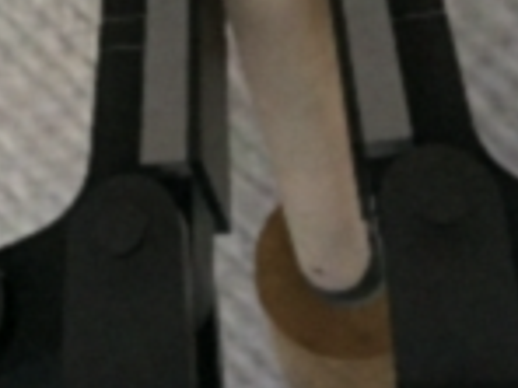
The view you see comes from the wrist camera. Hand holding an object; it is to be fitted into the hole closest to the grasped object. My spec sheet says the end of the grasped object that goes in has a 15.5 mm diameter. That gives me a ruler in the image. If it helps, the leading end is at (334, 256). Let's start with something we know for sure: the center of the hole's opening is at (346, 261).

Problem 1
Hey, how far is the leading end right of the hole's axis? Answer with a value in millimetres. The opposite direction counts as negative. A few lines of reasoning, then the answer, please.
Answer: Leading end at (334, 256), hole at (346, 261)
Gap along the axis ≈ 3.2 mm
Pushed straight in, it lands at (335, 263)
Its miss has a component of 11.5 px left
Scale that way ≈ 4.54 px/mm
Offset = 11.5 / 4.54 = 2.5 mm
Answer: -2.5

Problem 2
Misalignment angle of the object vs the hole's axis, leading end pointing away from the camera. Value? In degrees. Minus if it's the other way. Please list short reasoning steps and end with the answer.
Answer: If it were straight, the object would be seen about 28° from end-on
It's seen about 19° from end-on
Its tail end leans 28 - 19 = 9° towards the camera, so its leading end points away from the camera
Answer: 9

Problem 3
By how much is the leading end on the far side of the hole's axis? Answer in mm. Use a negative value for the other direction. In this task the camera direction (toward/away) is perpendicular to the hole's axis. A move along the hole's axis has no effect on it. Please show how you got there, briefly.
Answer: Leading end at (334, 256), hole at (346, 261)
Gap along the axis ≈ 3.2 mm
Pushed straight in, it lands at (335, 263)
Its miss has a component of 0.4 px towards the camera
Scale that way ≈ 4.57 px/mm
Offset = 0.4 / 4.57 = 0.1 mm
Answer: -0.1

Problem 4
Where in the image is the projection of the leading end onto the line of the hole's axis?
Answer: (345, 253)
